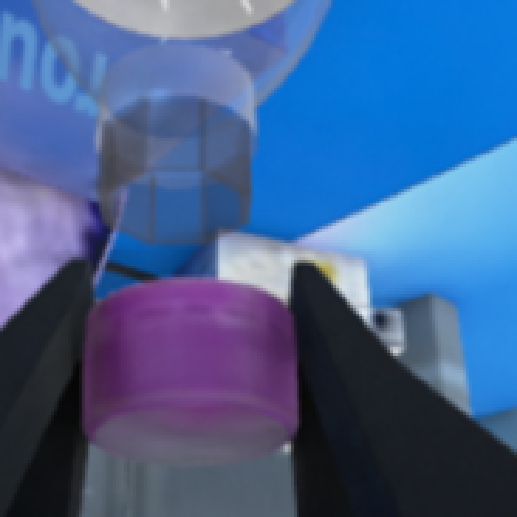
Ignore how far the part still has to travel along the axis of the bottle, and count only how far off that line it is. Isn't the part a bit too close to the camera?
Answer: No
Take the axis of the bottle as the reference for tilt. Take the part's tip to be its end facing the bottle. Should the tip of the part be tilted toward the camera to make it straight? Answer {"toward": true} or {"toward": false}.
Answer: {"toward": true}
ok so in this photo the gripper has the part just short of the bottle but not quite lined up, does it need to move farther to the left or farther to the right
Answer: farther to the left
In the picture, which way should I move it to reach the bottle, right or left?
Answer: left
